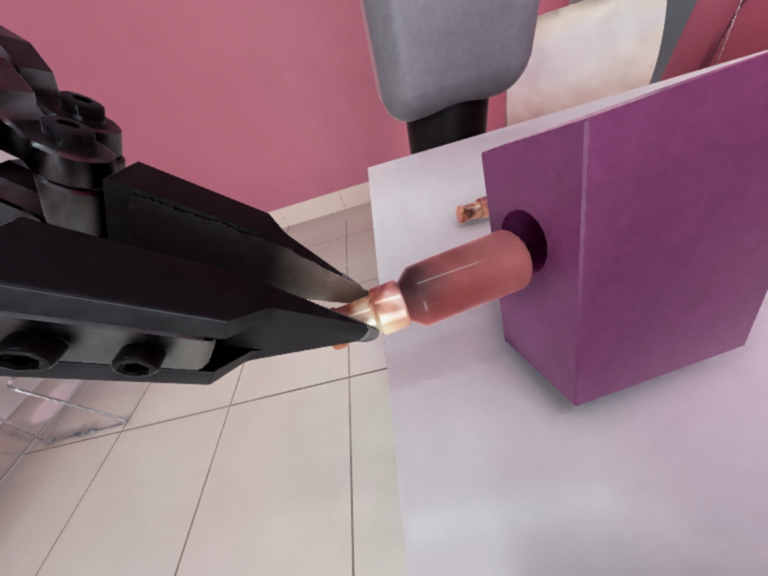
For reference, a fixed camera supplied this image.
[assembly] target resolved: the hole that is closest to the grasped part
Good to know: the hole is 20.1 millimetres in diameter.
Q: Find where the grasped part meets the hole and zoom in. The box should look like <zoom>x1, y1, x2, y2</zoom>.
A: <zoom>320, 120, 630, 430</zoom>
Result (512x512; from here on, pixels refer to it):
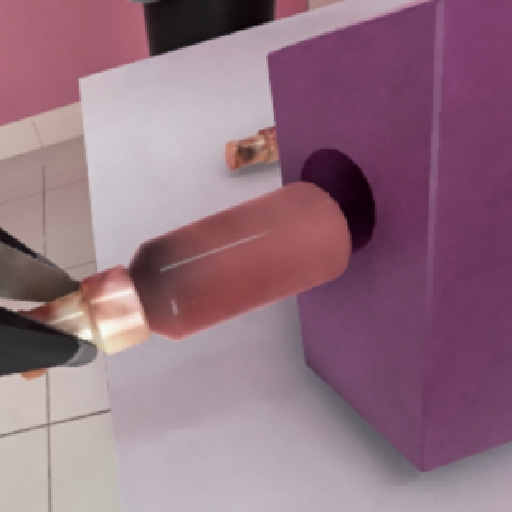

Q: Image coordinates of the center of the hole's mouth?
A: [332, 202]

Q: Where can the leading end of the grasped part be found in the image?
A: [318, 228]

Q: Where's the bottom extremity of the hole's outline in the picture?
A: [353, 253]

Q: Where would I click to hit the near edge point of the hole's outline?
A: [370, 187]

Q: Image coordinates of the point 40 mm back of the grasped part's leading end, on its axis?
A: [113, 308]

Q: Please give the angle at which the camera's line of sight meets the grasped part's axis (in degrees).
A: 60 deg

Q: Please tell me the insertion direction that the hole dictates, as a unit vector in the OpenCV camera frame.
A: [0.94, -0.34, 0.00]

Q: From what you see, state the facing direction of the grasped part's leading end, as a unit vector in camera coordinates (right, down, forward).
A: [0.93, -0.36, 0.01]

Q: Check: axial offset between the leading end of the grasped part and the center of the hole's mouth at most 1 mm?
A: no

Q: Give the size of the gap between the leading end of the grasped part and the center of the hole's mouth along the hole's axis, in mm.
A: 5.0 mm

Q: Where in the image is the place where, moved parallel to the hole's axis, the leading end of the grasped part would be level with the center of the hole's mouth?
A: [344, 218]

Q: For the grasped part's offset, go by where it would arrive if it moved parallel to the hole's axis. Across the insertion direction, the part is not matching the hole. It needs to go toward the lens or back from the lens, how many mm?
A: Back from the lens, 1.3 mm.

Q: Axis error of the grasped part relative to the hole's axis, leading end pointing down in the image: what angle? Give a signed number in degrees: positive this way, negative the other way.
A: -1

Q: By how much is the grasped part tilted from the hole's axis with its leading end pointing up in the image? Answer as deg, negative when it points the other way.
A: 1

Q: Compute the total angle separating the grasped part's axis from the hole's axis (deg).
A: 1 deg
